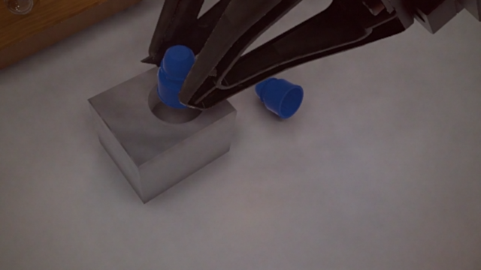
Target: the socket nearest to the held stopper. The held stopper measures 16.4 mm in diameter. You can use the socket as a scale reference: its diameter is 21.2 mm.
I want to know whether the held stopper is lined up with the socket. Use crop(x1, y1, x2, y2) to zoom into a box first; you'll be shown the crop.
crop(110, 30, 240, 160)
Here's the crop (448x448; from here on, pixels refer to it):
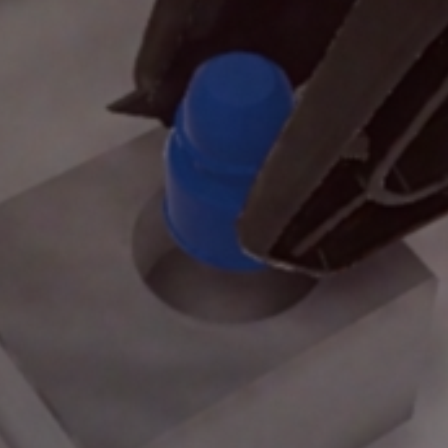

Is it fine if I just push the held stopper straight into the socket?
Yes. It's lined up and straight, so slide it straight in.
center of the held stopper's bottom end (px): [242, 208]
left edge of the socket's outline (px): [131, 241]
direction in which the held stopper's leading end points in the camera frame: [-0.10, 0.53, 0.84]
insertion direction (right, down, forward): [-0.12, 0.53, 0.84]
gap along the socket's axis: 0.4 cm
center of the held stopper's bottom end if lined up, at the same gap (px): [231, 219]
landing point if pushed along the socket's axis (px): [242, 232]
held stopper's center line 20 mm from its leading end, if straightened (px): [243, 78]
